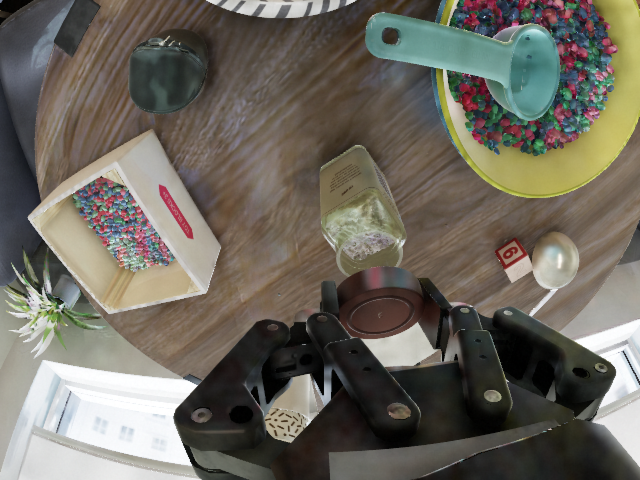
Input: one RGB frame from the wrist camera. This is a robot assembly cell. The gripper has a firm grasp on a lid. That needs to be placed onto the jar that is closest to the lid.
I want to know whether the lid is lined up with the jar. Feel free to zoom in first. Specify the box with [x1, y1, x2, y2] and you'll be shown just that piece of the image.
[290, 200, 430, 340]
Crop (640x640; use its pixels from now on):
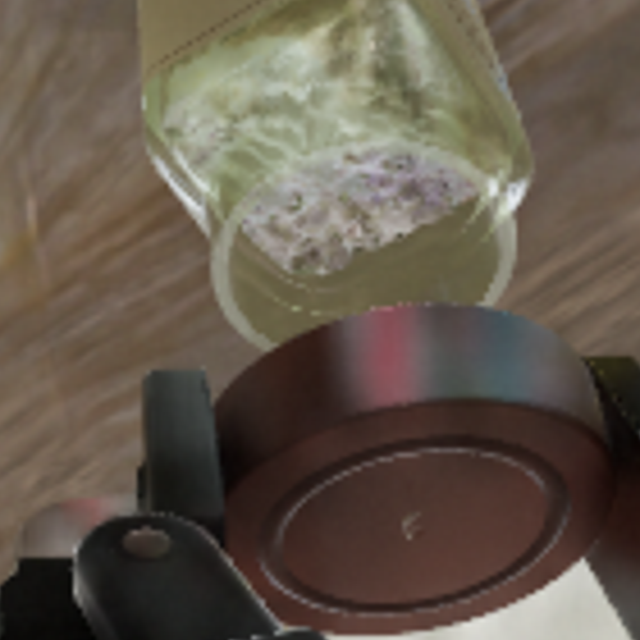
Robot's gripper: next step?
Swing the lid's tail end 5° to the near side, pivoting on its leading end. Then push it straight on.
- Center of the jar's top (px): [366, 263]
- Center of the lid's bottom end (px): [398, 439]
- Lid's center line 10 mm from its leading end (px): [411, 514]
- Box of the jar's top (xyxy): [212, 140, 516, 371]
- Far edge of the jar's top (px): [386, 368]
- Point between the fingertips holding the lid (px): [383, 441]
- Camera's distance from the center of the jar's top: 18.6 cm
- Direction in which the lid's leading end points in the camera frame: [-0.03, -0.68, 0.73]
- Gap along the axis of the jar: 0.0294 m
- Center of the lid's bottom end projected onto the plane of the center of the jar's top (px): [364, 262]
